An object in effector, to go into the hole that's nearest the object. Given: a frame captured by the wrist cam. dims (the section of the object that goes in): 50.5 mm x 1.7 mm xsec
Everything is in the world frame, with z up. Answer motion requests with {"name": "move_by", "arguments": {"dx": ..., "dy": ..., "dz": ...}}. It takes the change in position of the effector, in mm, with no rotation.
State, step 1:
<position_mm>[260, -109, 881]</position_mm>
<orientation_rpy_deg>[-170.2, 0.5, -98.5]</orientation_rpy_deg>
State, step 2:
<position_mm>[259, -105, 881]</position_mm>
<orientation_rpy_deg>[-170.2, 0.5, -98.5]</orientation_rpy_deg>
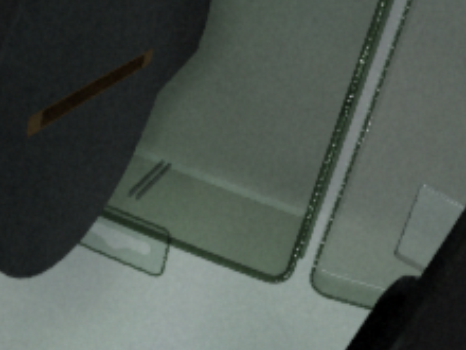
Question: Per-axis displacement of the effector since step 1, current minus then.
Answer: [-1, 4, 0]

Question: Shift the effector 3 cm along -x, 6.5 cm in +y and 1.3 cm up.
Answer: {"name": "move_by", "arguments": {"dx": -30, "dy": 65, "dz": 13}}
